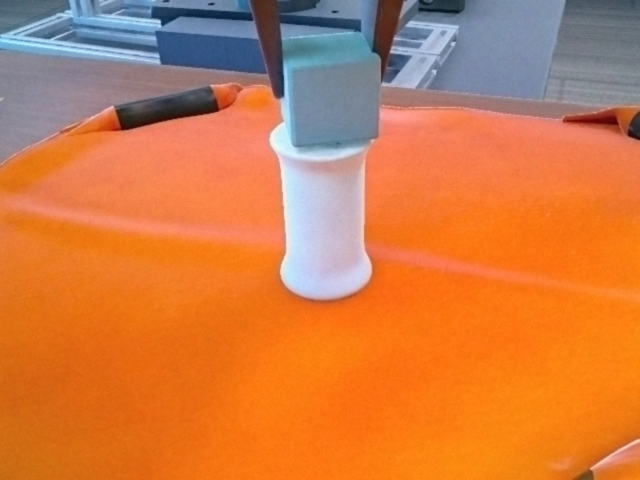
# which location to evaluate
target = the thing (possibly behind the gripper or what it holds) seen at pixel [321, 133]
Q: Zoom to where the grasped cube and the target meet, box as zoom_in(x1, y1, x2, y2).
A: zoom_in(220, 0, 440, 220)
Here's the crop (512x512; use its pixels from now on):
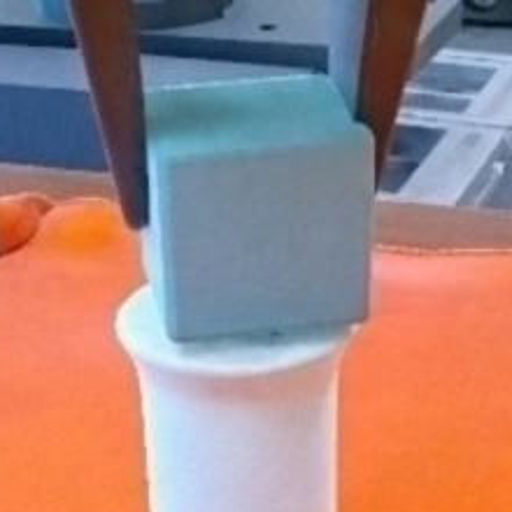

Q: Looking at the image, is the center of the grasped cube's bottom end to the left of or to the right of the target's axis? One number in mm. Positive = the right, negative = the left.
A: 2

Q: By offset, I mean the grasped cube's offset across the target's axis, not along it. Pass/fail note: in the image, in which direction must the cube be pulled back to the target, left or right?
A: Left

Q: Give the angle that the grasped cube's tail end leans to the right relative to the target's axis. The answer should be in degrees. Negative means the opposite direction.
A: 0

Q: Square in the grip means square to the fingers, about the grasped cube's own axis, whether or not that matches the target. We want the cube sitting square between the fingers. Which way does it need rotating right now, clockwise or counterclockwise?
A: It needs rotating clockwise, by 5°.

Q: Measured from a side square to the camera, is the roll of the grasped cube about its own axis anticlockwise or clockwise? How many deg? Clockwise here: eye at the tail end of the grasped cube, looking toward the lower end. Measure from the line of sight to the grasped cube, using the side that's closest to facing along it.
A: Anticlockwise, 10°

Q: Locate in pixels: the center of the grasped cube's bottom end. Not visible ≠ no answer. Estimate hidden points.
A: (253, 296)

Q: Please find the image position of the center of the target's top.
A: (236, 309)

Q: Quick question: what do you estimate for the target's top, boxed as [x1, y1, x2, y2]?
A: [115, 261, 357, 365]

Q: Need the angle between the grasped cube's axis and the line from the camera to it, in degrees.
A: 65°

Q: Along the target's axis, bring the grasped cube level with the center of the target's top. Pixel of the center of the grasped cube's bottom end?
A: (253, 304)
